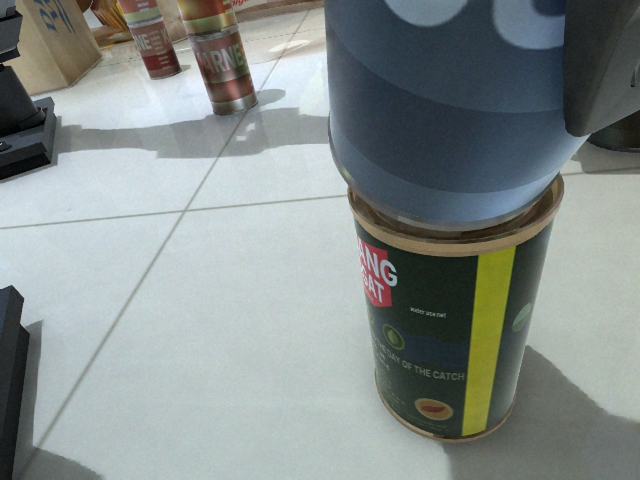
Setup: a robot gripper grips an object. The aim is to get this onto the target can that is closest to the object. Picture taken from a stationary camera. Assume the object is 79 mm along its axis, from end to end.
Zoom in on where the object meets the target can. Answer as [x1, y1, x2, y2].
[230, 0, 610, 380]
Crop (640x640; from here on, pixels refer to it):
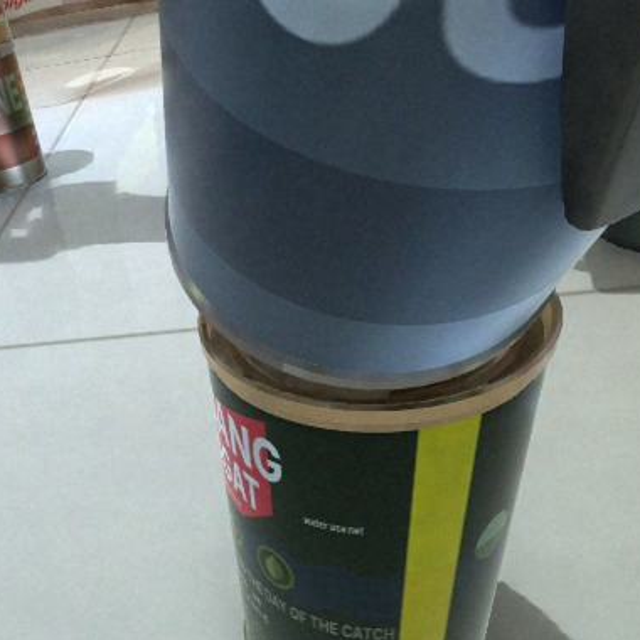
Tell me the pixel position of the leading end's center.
[355, 219]
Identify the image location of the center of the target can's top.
[366, 300]
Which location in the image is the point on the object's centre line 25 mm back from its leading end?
[407, 63]
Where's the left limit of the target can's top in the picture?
[198, 304]
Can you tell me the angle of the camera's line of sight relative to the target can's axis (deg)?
59°
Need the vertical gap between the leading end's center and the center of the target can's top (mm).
14.1 mm
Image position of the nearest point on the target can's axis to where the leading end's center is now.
[369, 214]
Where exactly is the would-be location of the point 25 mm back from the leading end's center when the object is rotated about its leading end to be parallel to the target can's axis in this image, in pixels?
[358, 19]
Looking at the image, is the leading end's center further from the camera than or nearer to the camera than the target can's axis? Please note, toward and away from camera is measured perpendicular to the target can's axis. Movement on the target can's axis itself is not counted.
Nearer
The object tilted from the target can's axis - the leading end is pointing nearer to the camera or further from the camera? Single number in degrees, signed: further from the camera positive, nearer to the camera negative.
26
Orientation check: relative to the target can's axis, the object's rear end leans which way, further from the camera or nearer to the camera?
Nearer
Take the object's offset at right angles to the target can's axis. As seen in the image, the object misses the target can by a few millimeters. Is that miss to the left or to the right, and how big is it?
To the left, 1.8 mm
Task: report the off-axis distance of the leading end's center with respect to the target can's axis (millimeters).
2.4 mm
